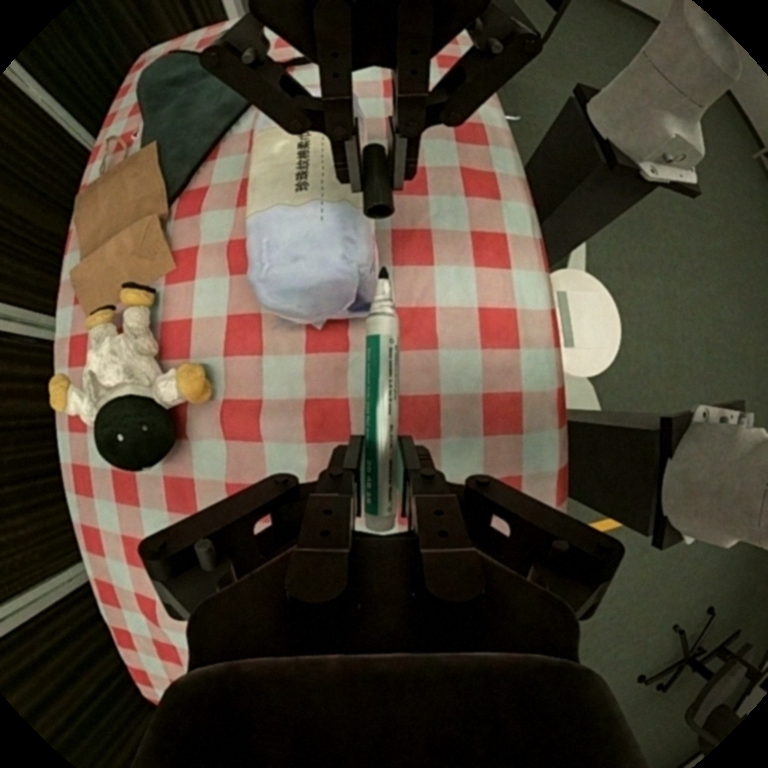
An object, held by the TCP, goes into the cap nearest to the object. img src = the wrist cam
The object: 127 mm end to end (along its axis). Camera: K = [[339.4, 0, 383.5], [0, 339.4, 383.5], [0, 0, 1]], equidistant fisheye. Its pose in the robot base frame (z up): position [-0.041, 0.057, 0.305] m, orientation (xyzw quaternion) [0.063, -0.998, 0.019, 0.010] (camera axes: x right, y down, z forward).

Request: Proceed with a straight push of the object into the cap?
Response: Not yet. Swing the object's back end 5° right, pivoting on its leading end. Move the object 3.0 mm toward the camera. Then guide it straight in.
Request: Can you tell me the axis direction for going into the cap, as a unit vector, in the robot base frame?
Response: [0.20, -0.98, 0.00]
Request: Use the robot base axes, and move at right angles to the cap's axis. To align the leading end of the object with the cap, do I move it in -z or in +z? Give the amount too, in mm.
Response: 3.0 mm +z
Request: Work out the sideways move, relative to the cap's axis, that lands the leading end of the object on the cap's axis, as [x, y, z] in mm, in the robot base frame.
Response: [0.1, 0.0, 3.0]
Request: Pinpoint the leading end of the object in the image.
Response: [383, 266]
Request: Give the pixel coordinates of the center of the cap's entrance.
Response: [379, 211]
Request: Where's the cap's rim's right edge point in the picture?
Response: [391, 210]
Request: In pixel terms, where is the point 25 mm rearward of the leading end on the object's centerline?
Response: [383, 315]
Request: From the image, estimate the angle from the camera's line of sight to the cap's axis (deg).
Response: 59
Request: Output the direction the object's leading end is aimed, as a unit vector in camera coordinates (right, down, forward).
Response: [0.01, -1.00, 0.03]
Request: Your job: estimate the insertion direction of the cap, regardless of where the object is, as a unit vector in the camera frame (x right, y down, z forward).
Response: [-0.08, -1.00, 0.03]
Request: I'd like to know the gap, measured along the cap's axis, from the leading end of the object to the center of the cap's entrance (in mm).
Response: 30.3
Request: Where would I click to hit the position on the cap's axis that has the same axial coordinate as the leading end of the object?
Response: [383, 264]
